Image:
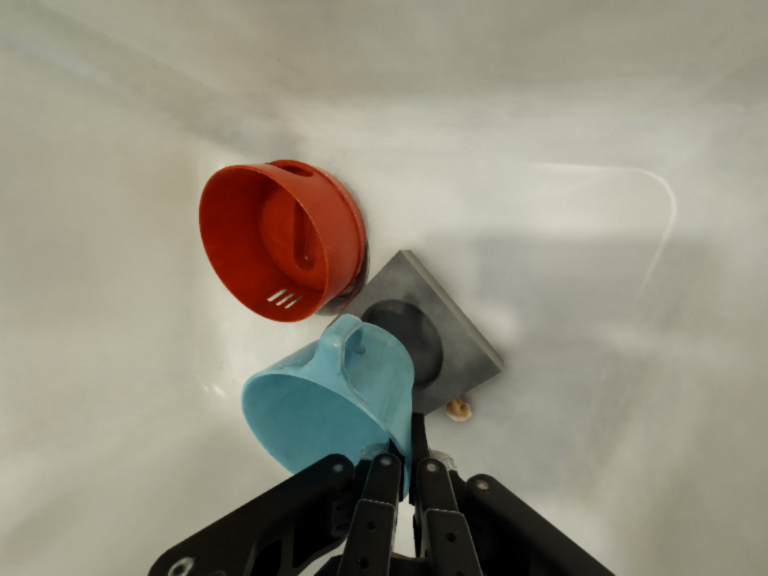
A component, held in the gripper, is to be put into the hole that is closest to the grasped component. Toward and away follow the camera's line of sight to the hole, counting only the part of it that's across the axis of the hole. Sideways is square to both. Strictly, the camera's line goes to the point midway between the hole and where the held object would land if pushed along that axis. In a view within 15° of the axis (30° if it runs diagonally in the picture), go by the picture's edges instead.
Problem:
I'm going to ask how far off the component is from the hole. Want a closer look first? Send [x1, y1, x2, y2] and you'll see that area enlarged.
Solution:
[230, 230, 470, 470]
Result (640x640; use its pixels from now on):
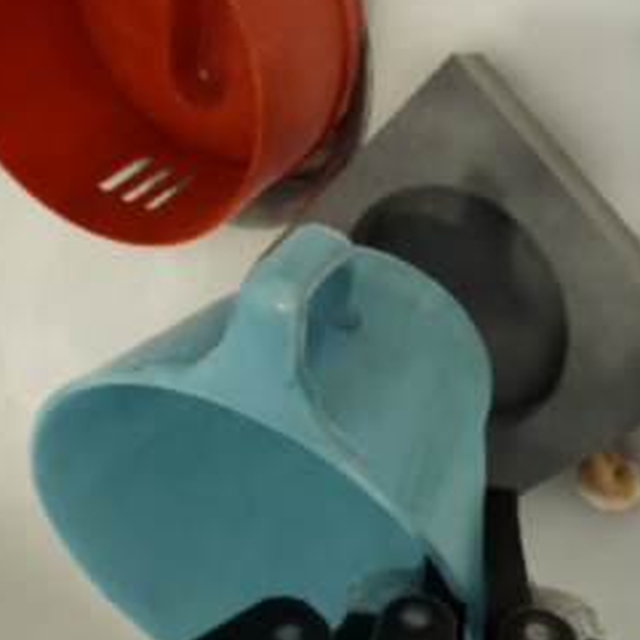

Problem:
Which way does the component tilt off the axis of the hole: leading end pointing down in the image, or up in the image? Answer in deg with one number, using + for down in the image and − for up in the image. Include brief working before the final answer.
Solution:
Leading end at (370, 346)
50 mm back along its center line: (275, 506)
If it were straight, that would be at (239, 434)
The difference has a component of 81.1 px down in the image
At about 4.97 px/mm, that's 81.1 / 4.97 = 16.3 mm
Its back end leans asin(16.3 / 50) = 19° that way, so its leading end points up in the image
So: -19

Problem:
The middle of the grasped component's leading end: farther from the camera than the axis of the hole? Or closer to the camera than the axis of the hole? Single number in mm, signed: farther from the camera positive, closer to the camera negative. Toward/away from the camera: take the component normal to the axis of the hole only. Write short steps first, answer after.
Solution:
Leading end at (370, 346), hole at (441, 312)
Gap along the axis ≈ 20.1 mm
Pushed straight in, it lands at (407, 320)
Its miss has a component of 33.2 px farther from the camera
Scale that way ≈ 2.86 px/mm
Offset = 33.2 / 2.86 = 11.6 mm
So: 11.6

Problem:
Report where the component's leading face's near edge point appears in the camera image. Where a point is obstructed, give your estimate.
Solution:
(453, 292)

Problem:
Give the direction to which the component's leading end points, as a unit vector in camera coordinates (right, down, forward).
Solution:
[0.35, -0.44, 0.83]

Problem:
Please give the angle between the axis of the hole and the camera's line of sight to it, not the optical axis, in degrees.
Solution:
34 deg

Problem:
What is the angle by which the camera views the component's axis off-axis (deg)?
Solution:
49 deg

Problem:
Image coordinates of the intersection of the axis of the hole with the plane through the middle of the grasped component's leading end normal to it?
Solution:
(406, 337)
